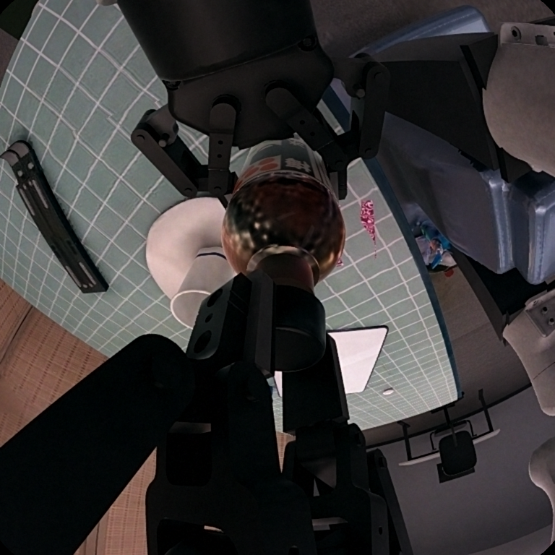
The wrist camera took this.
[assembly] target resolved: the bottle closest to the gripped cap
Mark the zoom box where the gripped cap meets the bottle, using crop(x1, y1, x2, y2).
crop(220, 240, 350, 370)
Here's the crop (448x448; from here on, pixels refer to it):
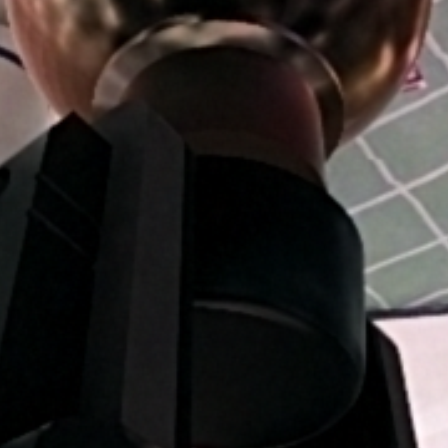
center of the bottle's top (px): [216, 212]
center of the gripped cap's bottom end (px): [220, 257]
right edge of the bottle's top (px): [329, 212]
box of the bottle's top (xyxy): [104, 130, 328, 280]
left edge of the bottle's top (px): [104, 211]
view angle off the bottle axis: 48 degrees
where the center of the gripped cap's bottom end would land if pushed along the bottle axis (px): [220, 213]
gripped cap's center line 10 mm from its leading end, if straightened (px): [219, 335]
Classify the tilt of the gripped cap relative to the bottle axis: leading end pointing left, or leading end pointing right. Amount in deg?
5 degrees right
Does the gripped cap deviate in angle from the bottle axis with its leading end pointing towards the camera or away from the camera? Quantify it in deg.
1 degree away
